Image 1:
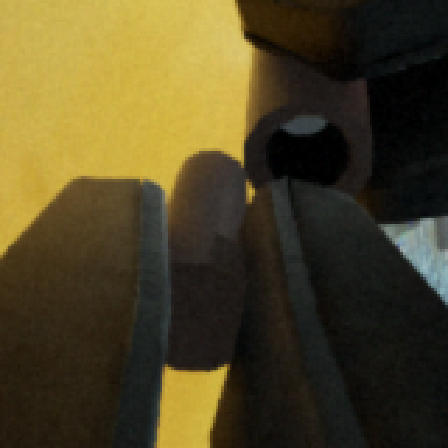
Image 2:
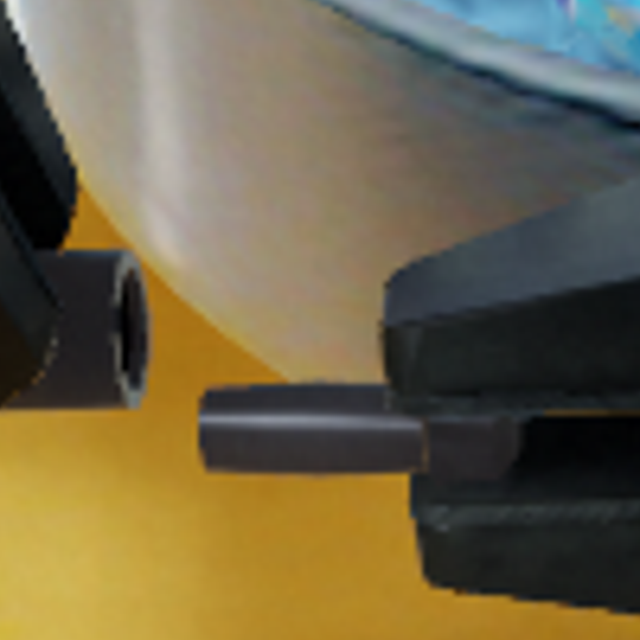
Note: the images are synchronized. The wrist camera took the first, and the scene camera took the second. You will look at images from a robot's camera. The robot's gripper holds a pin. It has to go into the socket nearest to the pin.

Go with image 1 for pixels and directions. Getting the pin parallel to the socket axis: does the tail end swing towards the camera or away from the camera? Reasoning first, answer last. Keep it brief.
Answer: Leading end at (212, 182)
10 mm back along its center line: (200, 260)
If it were straight, that would be at (199, 270)
The difference has a component of 9.6 px towards the camera
At about 15.17 px/mm, that's 9.6 / 15.17 = 0.6 mm
Its tail end leans asin(0.6 / 10) = 3° that way, so its leading end points away from the camera
Answer: Away
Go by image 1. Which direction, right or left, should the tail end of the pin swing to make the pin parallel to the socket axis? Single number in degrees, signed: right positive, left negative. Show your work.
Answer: Leading end at (212, 182)
10 mm back along its center line: (200, 260)
If it were straight, that would be at (199, 270)
The difference has a component of 1.4 px right
At about 18.14 px/mm, that's 1.4 / 18.14 = 0.1 mm
Its tail end leans asin(0.1 / 10) = 1° that way, so its leading end points left
Answer: -1
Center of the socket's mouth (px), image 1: (306, 159)
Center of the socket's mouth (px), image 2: (132, 329)
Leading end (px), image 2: (209, 430)
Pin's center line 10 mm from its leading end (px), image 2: (394, 428)
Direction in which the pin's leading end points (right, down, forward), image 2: [-0.94, 0.01, 0.35]
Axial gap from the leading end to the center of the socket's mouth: 3.5 mm
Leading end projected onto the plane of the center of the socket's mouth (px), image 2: (145, 432)
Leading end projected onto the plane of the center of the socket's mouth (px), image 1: (215, 157)
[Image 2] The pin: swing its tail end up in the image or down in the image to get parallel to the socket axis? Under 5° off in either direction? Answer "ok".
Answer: ok
